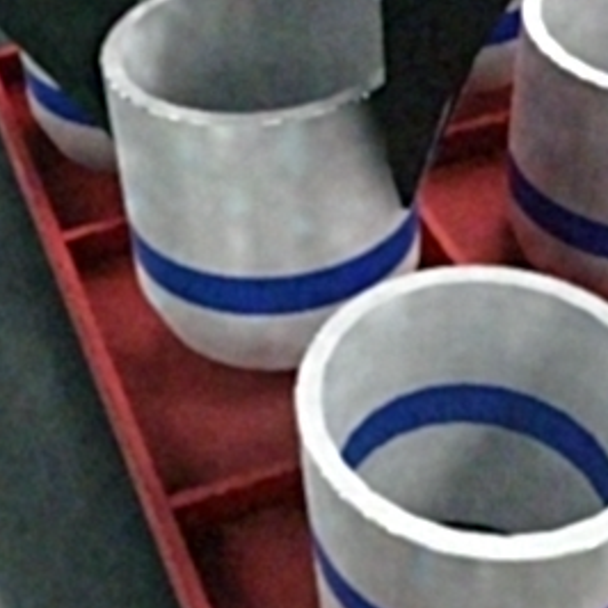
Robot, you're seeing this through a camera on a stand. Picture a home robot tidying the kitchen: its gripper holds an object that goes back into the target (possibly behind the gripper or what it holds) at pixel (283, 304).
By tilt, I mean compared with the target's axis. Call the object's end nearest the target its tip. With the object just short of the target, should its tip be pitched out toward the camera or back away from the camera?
Back away from the camera

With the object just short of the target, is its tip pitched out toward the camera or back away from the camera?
Out toward the camera

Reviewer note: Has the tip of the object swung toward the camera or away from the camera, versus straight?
The tip has swung 5° toward the camera.

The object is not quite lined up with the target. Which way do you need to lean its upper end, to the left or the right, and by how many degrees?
To the right, 2°

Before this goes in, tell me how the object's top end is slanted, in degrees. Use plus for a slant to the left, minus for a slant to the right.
+2°
